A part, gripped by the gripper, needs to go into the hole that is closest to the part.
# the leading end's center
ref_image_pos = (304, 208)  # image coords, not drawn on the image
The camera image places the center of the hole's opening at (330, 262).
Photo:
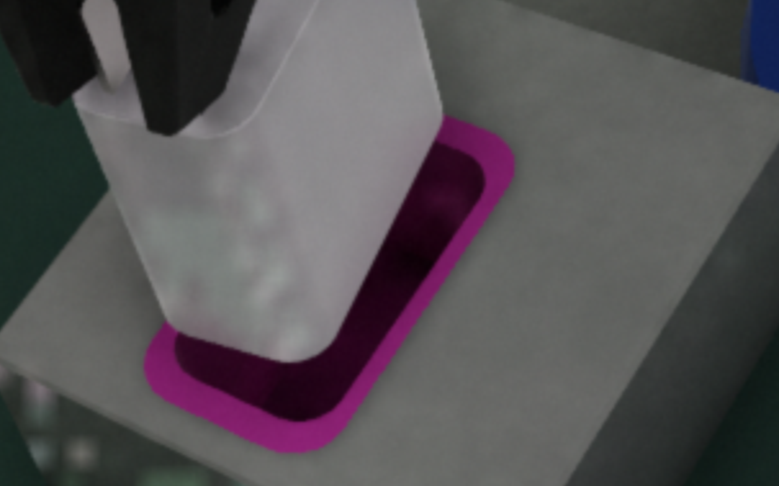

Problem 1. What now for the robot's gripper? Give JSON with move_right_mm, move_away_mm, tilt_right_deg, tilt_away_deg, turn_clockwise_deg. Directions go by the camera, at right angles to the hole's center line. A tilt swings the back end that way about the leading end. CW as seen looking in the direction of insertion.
{"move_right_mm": 1.3, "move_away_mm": -5.3, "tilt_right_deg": 1, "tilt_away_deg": -1, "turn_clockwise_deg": 8}
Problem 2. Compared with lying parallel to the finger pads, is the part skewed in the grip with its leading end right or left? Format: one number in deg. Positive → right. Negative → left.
2
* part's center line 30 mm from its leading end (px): (261, 77)
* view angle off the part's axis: 39 degrees
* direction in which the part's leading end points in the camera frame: [0.28, 0.63, 0.73]
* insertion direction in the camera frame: [0.27, 0.63, 0.73]
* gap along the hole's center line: 7.2 mm
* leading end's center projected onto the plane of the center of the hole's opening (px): (313, 237)
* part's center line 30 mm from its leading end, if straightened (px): (264, 78)
